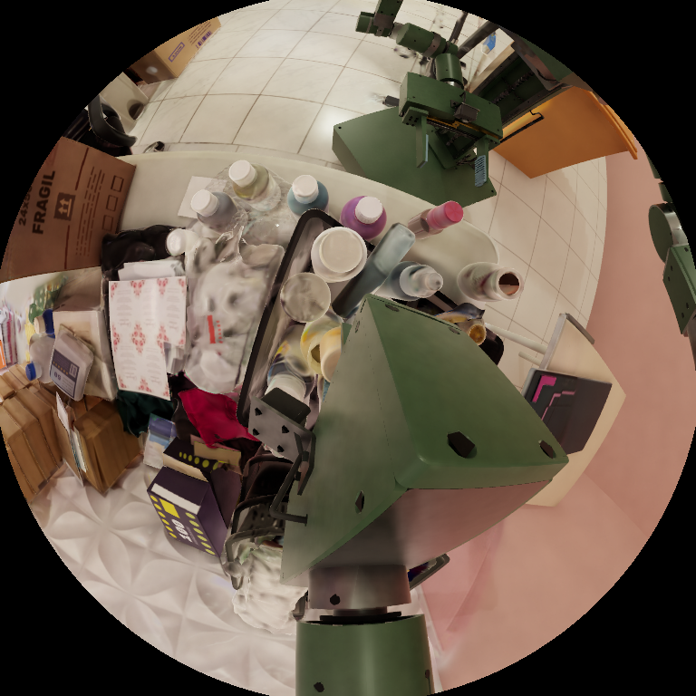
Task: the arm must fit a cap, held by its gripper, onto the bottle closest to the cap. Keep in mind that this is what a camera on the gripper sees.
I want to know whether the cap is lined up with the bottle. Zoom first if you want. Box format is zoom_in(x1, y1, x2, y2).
zoom_in(270, 270, 380, 380)
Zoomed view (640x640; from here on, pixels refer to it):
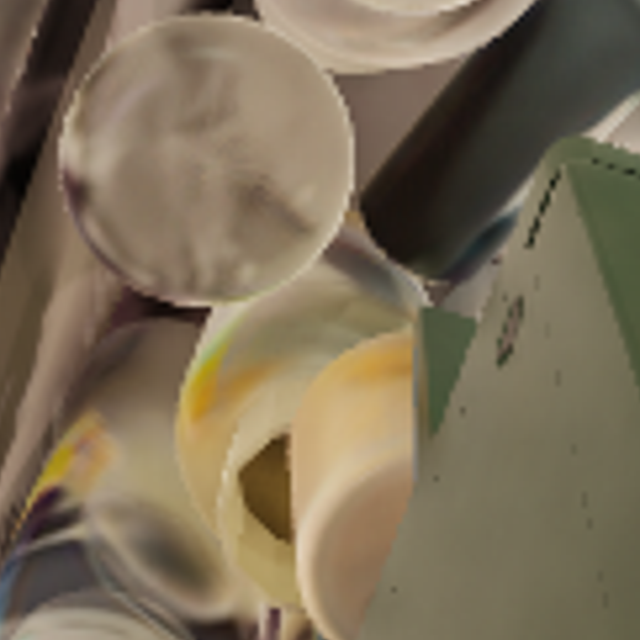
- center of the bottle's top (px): (322, 520)
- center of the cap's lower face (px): (420, 445)
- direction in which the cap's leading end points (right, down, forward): [-0.13, -0.51, 0.85]
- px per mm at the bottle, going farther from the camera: 6.0

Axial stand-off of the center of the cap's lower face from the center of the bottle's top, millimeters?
Hard to tell from this far: about 0 to 12 mm. A closer look would settle it.
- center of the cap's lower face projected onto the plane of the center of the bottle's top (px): (417, 430)

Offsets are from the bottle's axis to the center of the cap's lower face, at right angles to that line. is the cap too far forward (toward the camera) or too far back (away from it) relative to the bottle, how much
too far forward, 13 mm

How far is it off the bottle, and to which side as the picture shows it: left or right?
16 mm to the right

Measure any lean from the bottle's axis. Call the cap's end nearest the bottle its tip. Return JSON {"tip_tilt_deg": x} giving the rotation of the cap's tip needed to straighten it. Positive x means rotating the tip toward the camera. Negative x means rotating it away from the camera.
{"tip_tilt_deg": -14}
